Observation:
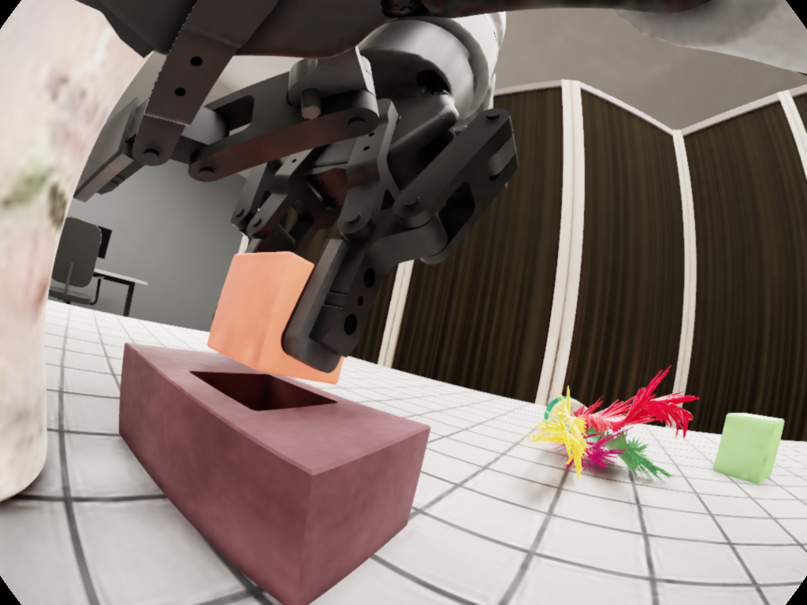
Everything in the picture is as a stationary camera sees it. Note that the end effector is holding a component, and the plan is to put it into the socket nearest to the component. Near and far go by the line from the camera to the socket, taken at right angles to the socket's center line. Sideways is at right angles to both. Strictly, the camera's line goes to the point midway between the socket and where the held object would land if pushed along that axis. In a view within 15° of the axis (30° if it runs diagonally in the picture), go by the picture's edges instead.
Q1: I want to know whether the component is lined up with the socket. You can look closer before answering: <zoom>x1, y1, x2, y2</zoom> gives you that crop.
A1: <zoom>140, 170, 440, 470</zoom>
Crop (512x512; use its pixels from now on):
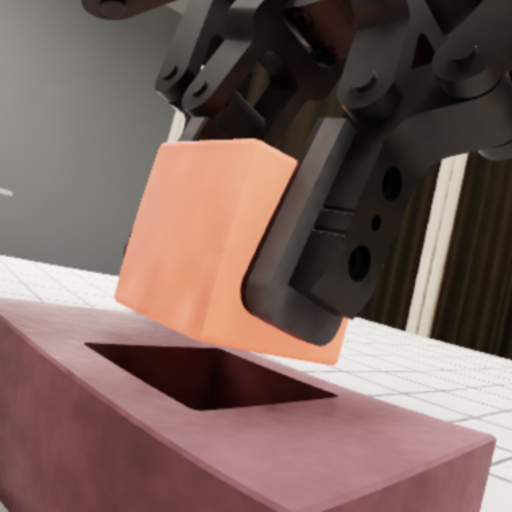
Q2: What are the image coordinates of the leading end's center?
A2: (221, 335)
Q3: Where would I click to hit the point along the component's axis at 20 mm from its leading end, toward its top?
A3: (246, 240)
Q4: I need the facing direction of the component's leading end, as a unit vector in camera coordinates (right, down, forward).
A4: [-0.23, 0.95, -0.20]
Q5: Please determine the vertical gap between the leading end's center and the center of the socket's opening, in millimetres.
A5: 7.8
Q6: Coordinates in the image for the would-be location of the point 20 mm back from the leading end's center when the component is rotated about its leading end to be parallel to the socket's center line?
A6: (240, 238)
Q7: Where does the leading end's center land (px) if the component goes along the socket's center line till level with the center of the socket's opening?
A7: (215, 371)
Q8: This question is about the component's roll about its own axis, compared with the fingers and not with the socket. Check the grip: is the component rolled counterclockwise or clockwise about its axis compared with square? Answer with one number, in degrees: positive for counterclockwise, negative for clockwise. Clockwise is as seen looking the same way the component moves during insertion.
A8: -6
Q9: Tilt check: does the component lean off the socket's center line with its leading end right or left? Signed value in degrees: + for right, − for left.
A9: -4
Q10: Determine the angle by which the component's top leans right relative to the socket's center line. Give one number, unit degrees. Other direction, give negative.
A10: 4
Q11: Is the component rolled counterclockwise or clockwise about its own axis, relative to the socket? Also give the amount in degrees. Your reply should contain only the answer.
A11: 7° clockwise
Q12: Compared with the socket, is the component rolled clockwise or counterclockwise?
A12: clockwise
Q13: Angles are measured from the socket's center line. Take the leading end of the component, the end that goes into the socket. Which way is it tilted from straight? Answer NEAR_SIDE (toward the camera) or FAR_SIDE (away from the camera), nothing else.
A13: NEAR_SIDE
